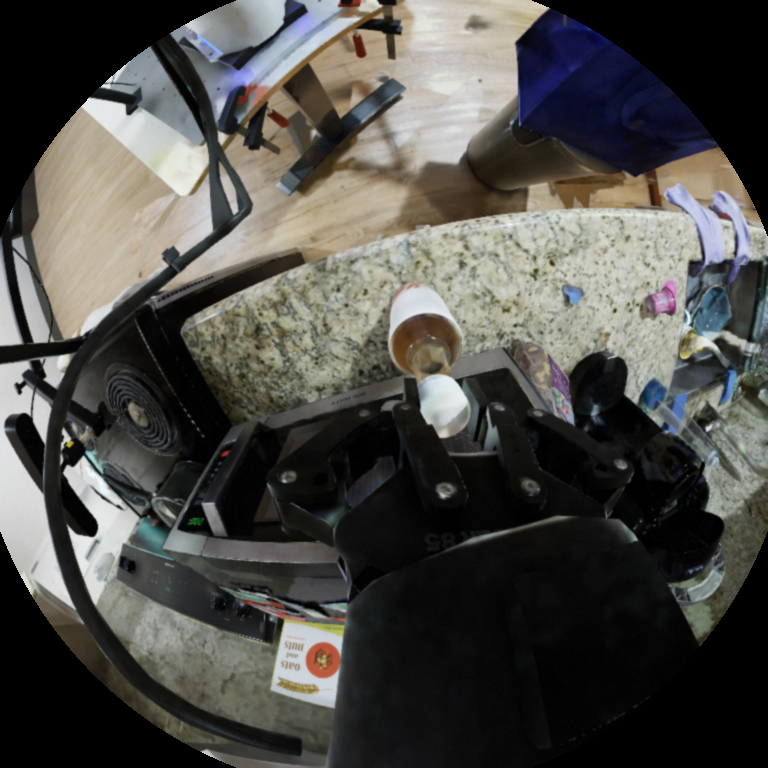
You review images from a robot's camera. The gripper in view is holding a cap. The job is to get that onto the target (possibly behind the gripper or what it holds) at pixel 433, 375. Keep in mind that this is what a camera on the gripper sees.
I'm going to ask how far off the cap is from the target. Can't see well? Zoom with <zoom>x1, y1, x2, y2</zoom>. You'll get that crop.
<zoom>360, 330, 480, 450</zoom>
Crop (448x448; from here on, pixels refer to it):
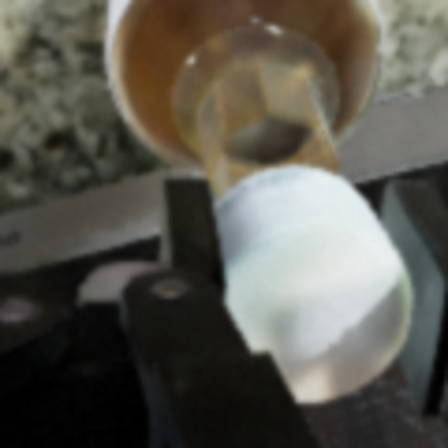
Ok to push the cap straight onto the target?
Not yet. Tilt the cap's back end 2 degrees to the left and 8 degrees away from the viewer, pivoting on its leading end. Then guide it straight on.
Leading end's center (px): (289,252)
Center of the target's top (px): (273,169)
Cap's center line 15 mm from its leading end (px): (302,295)
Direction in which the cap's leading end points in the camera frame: [0.04, -0.38, 0.92]
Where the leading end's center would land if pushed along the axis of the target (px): (271,170)
